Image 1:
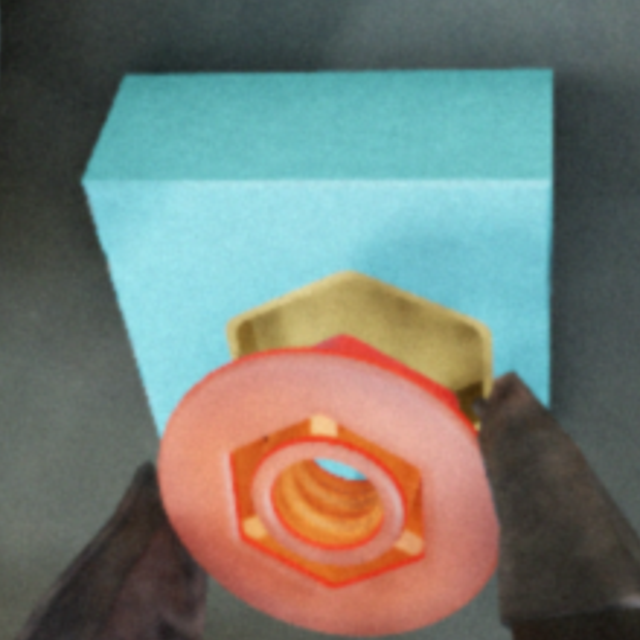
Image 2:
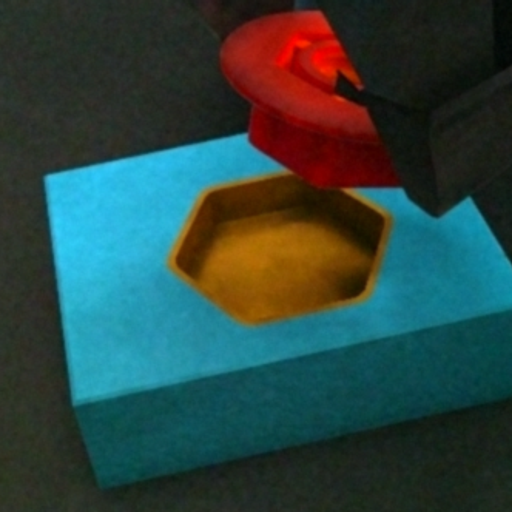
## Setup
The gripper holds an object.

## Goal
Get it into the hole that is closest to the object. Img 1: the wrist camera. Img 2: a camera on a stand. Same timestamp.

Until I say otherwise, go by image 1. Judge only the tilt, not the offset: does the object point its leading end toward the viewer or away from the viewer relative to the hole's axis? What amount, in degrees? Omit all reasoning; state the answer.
Away, 13 degrees

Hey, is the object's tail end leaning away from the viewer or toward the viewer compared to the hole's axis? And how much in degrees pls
Toward, 13 degrees

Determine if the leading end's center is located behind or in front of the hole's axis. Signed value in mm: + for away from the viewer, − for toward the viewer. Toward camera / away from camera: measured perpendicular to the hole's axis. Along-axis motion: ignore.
-9.4

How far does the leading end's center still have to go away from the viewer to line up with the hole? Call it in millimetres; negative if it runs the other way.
9.4

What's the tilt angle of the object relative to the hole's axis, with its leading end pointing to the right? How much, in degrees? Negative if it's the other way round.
7

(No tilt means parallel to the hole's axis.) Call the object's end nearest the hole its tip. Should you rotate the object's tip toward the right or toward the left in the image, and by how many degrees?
Toward the left, 7°

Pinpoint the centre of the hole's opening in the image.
x=361, y=375

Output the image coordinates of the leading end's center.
x=352, y=436

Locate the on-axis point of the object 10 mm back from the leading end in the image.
x=331, y=493

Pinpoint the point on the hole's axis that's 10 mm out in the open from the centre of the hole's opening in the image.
x=353, y=437

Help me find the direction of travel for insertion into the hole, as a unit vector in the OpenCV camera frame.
[0.12, -0.70, 0.71]

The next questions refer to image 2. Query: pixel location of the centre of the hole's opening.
x=280, y=240

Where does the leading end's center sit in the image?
x=339, y=143

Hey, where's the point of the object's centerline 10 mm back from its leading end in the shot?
x=354, y=79

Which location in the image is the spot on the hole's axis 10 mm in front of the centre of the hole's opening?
x=276, y=190

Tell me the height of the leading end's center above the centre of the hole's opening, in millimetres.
17.5 mm

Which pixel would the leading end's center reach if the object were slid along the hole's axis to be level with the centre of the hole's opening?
x=341, y=234

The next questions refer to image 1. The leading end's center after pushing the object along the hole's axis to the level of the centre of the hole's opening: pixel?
x=368, y=323

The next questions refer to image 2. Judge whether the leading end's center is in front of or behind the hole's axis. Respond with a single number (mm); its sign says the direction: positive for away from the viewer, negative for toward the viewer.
0.6

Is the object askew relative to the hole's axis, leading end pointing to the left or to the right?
Left

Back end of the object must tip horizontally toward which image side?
Left
